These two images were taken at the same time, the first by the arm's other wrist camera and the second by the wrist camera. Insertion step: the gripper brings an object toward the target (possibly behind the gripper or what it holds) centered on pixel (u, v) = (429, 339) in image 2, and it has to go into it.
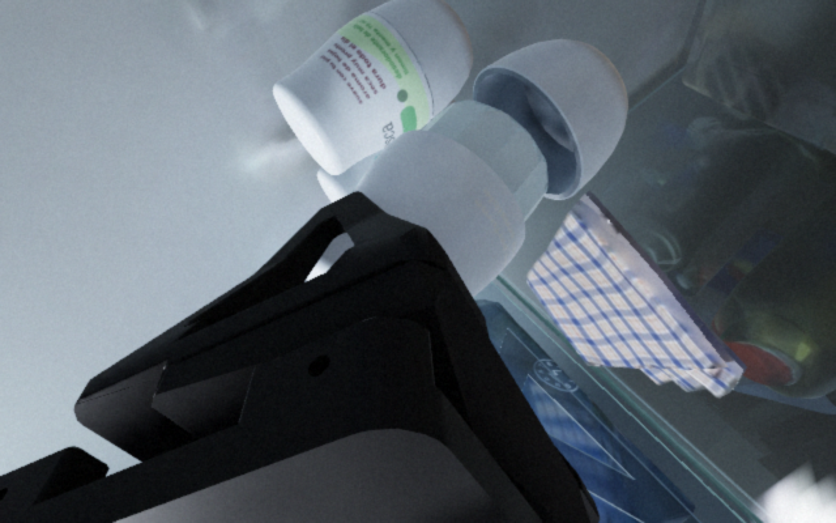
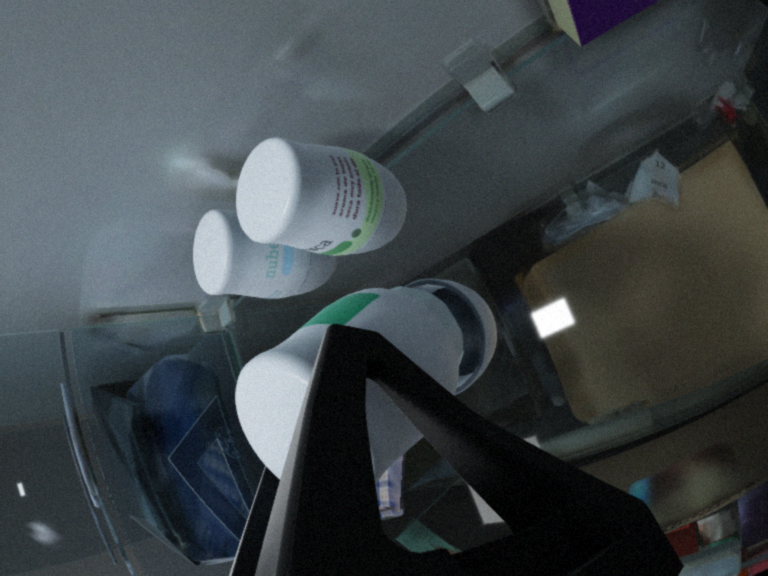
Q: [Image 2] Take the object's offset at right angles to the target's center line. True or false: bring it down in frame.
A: True
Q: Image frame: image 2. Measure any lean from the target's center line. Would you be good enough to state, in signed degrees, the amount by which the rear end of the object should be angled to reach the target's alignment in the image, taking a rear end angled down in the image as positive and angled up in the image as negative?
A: -13°
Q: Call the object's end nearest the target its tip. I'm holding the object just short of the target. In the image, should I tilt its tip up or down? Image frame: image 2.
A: Down
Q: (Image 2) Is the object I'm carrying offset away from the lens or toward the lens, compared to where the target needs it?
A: It's offset away from the lens.
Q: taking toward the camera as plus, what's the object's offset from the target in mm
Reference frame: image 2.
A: -1 mm
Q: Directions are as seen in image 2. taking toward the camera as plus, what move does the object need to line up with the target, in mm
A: +1 mm
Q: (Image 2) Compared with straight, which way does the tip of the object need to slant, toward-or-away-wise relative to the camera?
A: Toward the camera
